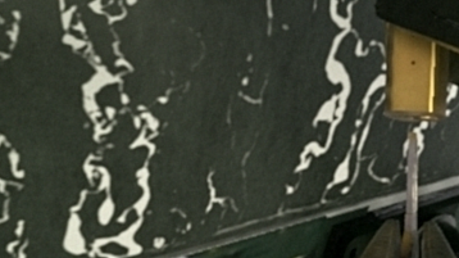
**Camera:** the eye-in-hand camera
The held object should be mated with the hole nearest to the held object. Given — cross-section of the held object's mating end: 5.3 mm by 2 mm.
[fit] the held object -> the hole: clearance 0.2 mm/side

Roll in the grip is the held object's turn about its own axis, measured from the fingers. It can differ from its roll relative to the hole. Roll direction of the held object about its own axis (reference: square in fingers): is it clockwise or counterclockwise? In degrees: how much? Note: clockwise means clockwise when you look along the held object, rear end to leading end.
Unclear from this view: probably between 6.0° counterclockwise and 35.0° counterclockwise. I'd look again from closer, or from another side.
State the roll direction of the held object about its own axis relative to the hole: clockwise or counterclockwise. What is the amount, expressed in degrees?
Unclear from this view: somewhere between 14.0° clockwise and 15.0° counterclockwise. A closer look or another angle would help.
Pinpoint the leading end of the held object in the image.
(413, 132)
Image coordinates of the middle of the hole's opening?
(415, 118)
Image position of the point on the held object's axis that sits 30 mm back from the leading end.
(409, 248)
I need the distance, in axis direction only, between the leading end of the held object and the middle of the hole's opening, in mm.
3.6 mm
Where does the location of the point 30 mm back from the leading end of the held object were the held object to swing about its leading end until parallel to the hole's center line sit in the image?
(408, 247)
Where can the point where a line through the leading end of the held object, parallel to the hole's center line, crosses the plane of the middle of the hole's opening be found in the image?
(413, 118)
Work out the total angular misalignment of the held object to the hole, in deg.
2.5°
